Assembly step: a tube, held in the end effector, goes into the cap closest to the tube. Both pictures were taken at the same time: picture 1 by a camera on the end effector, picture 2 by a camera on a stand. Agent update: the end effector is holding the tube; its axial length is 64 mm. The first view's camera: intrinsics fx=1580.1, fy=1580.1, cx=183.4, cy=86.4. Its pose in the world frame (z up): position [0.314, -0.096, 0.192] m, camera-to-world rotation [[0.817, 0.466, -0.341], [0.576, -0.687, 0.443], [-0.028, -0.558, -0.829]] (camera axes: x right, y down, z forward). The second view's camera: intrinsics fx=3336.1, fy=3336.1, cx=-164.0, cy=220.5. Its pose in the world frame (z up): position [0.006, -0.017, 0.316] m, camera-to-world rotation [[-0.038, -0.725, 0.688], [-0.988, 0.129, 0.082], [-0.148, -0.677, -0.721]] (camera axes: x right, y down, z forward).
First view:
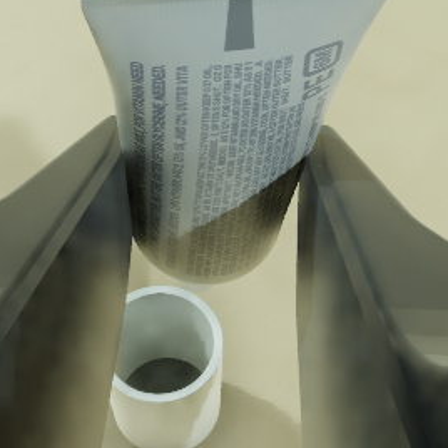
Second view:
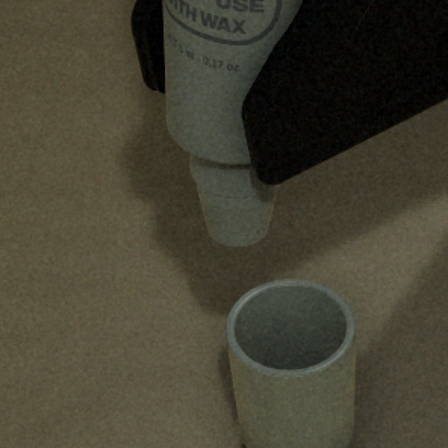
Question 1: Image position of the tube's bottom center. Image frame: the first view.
(197, 264)
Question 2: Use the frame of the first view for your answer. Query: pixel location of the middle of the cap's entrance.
(159, 342)
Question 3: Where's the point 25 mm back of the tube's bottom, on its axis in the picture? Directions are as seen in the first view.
(211, 178)
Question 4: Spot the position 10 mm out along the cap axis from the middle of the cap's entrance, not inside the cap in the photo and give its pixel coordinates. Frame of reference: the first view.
(155, 305)
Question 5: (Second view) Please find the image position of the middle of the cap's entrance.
(290, 327)
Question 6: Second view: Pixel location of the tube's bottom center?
(237, 231)
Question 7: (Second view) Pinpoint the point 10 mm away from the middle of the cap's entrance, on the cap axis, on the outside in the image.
(285, 269)
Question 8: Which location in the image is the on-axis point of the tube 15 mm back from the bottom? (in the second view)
(237, 126)
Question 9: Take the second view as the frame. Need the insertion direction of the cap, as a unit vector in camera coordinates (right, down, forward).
[0.15, 0.68, 0.72]
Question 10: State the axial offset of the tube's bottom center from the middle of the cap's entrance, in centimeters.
1.47
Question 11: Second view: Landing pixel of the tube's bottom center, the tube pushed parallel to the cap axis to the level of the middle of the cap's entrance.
(245, 316)
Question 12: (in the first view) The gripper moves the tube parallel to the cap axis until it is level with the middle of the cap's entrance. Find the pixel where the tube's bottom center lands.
(200, 322)
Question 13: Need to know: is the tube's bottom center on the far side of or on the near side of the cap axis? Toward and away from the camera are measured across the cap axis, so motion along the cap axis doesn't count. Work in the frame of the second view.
far side
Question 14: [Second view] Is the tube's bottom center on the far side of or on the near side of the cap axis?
far side
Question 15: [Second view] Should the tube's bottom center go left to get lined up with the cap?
no
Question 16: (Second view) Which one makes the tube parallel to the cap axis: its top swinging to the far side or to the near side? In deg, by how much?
8° to the near side
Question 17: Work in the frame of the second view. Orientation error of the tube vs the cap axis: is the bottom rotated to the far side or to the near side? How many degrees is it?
8° to the near side
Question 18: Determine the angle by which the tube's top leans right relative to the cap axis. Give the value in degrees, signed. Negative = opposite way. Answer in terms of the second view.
4
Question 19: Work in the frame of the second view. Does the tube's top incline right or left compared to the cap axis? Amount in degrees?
4° right
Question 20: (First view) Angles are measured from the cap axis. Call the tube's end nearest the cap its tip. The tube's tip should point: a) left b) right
b
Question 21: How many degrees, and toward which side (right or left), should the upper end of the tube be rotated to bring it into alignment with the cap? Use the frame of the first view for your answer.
4° to the left
